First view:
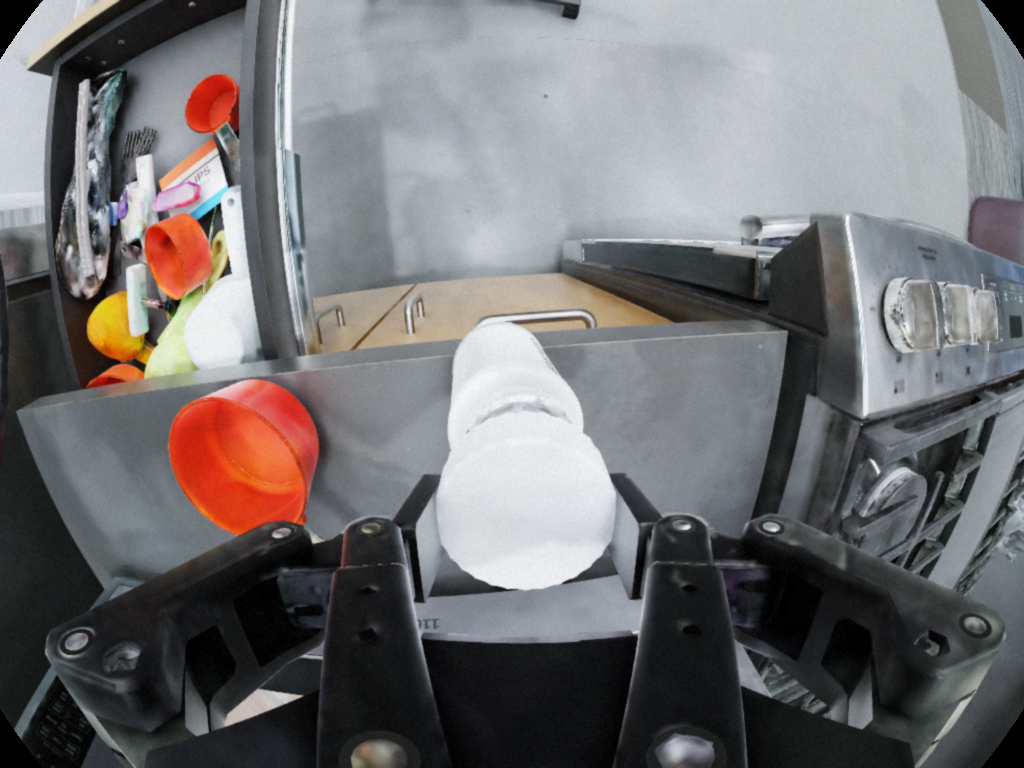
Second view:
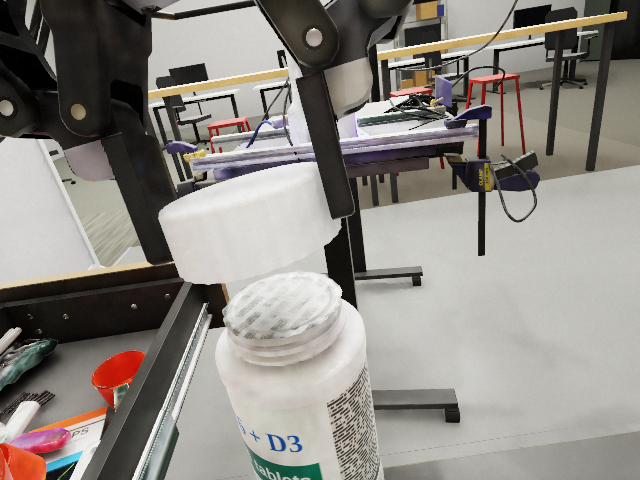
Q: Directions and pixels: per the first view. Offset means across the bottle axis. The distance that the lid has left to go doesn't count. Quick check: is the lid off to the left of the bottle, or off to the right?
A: It's off to the left.
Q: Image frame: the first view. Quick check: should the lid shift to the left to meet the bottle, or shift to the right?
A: It should shift to the right.
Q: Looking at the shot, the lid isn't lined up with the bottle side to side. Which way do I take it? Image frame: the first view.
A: Right
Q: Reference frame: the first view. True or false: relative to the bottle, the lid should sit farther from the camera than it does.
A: False
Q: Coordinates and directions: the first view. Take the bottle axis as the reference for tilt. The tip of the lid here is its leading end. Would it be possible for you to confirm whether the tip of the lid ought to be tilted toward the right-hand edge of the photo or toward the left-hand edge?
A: It ought to be tilted toward the left-hand edge.
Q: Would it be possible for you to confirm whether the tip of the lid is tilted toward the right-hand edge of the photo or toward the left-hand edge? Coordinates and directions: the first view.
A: It is tilted toward the right-hand edge.
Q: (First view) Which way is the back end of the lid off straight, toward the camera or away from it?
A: Toward the camera, by 7°.
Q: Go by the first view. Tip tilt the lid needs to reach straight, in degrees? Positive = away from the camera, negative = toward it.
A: -7°
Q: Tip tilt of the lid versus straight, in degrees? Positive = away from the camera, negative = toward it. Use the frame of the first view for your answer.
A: +7°
